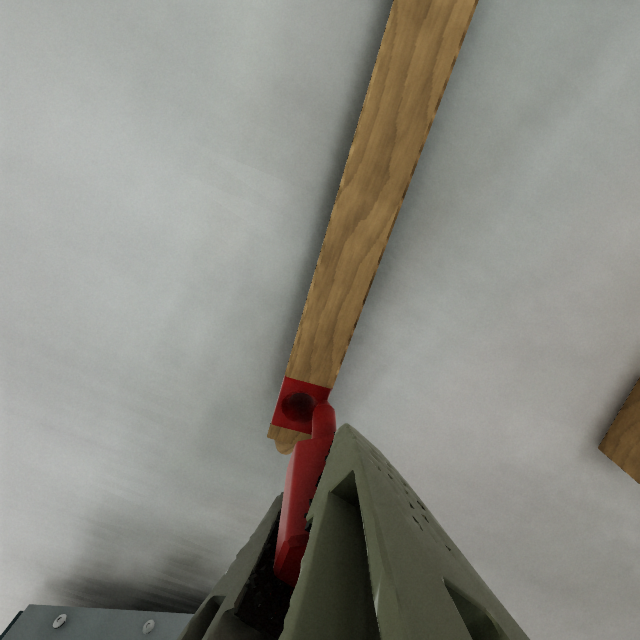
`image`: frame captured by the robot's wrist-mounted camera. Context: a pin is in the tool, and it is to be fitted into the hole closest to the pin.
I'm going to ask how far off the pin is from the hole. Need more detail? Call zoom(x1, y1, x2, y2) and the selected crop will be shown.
zoom(260, 370, 380, 490)
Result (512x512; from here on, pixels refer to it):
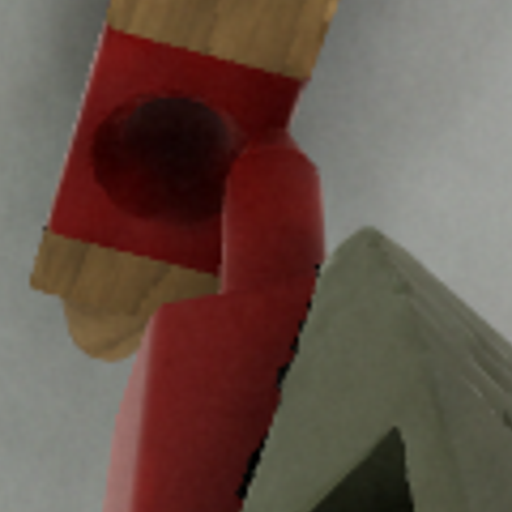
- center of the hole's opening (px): (173, 159)
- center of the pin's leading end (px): (272, 141)
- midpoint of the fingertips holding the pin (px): (282, 454)
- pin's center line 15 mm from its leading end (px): (275, 294)
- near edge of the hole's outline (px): (177, 96)
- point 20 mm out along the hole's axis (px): (140, 377)
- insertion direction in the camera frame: [0.03, -0.36, 0.93]
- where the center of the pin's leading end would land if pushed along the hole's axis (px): (272, 137)
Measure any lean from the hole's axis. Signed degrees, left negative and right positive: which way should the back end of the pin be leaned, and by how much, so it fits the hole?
-2°
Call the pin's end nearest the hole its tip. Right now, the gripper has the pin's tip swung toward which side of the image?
Left
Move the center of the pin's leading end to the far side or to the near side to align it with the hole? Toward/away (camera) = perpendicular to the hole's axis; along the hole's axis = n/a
far side
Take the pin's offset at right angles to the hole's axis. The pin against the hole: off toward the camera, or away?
toward the camera
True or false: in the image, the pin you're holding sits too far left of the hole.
False
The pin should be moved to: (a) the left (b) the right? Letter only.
a
